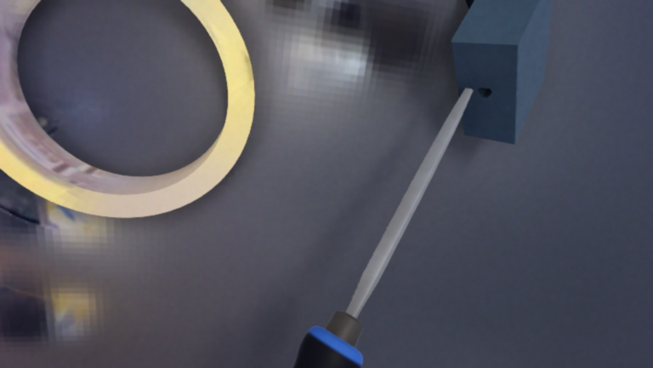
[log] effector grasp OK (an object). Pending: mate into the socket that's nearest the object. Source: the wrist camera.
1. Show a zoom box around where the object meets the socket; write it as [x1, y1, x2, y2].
[410, 60, 530, 180]
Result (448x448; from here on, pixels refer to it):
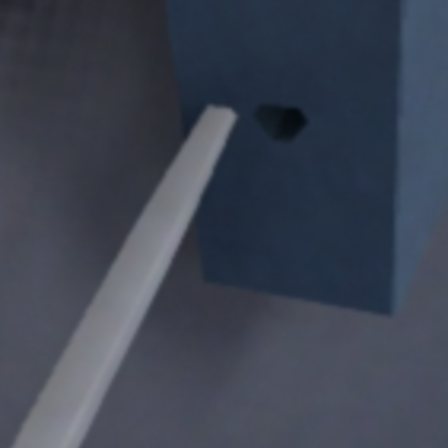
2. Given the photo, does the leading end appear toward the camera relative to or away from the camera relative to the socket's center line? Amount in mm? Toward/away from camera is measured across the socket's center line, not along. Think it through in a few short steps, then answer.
Leading end at x=218, y=115, socket at x=280, y=123
Gap along the axis ≈ 4.9 mm
Pushed straight in, it lands at x=237, y=81
Its miss has a component of 24.0 px toward the camera
Scale that way ≈ 6.93 px/mm
Offset = 24.0 / 6.93 = 3.5 mm
Final answer: toward, 3.5 mm
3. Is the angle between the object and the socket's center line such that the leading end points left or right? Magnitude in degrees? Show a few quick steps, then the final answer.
Leading end at x=218, y=115
30 mm back along its center line: x=99, y=344
If it were straight, that would be at x=98, y=344
The difference has a component of 0.4 px right
At about 10.84 px/mm, that's 0.4 / 10.84 = 0.0 mm
Its tail end leans asin(0.0 / 30) = 0° that way
Final answer: 0 degrees
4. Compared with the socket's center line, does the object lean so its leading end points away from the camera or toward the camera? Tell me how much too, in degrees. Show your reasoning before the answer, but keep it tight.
Leading end at x=218, y=115
30 mm back along its center line: x=99, y=344
If it were straight, that would be at x=98, y=344
The difference has a component of 0.2 px toward the camera
At about 5.54 px/mm, that's 0.2 / 5.54 = 0.0 mm
Its tail end leans asin(0.0 / 30) = 0° that way
Final answer: 0 degrees
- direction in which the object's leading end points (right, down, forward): [0.50, -0.80, 0.32]
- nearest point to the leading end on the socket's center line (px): x=263, y=158
